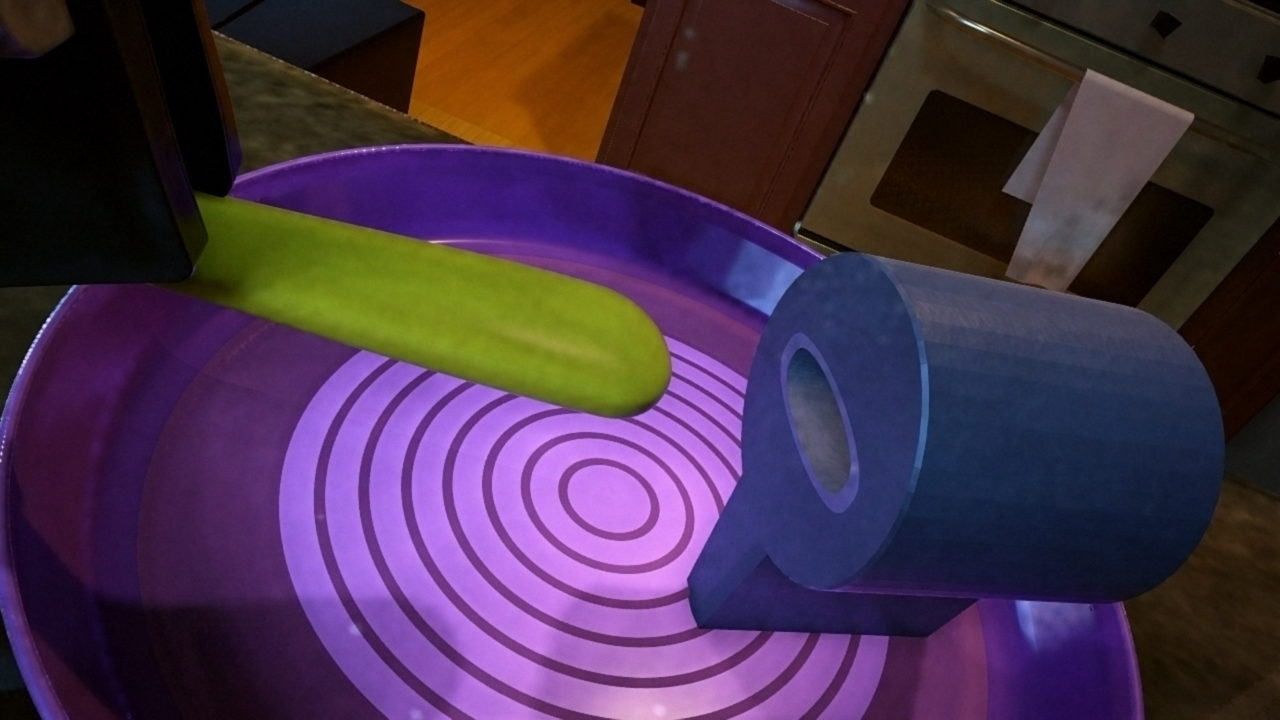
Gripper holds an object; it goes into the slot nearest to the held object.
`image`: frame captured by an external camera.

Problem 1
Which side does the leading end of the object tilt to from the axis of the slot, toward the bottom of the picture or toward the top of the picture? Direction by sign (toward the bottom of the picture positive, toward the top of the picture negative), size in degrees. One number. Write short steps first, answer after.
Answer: Leading end at (668, 365)
50 mm back along its center line: (297, 265)
If it were straight, that would be at (287, 313)
The difference has a component of 47.3 px toward the top of the picture
At about 8.31 px/mm, that's 47.3 / 8.31 = 5.7 mm
Its tail end leans asin(5.7 / 50) = 7° that way, so its leading end points toward the bottom of the picture
Answer: +7
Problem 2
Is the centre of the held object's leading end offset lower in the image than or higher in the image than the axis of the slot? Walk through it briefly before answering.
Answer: Leading end at (668, 365), slot at (816, 417)
Gap along the axis ≈ 19.5 mm
Pushed straight in, it lands at (790, 382)
Its miss has a component of 31.1 px toward the top of the picture
Scale that way ≈ 7.0 px/mm
Offset = 31.1 / 7.0 = 4.4 mm
Answer: Higher
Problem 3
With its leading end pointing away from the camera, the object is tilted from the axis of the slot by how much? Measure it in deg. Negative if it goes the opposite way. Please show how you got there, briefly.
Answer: If it were straight, the object would be seen about 69° from end-on
It's seen about 66° from end-on
Its tail end leans 69 - 66 = 3° nearer to the camera, so its leading end points further from the camera
Answer: +3
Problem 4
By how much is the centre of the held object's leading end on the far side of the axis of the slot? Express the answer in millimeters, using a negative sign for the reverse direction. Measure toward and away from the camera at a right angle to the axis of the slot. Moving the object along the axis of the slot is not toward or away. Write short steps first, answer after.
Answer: Leading end at (668, 365), slot at (816, 417)
Gap along the axis ≈ 19.5 mm
Pushed straight in, it lands at (790, 382)
Its miss has a component of 30.3 px further from the camera
Scale that way ≈ 3.57 px/mm
Offset = 30.3 / 3.57 = 8.5 mm
Answer: +8.5
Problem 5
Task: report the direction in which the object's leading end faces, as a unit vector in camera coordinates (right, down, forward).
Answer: [0.90, 0.24, 0.38]
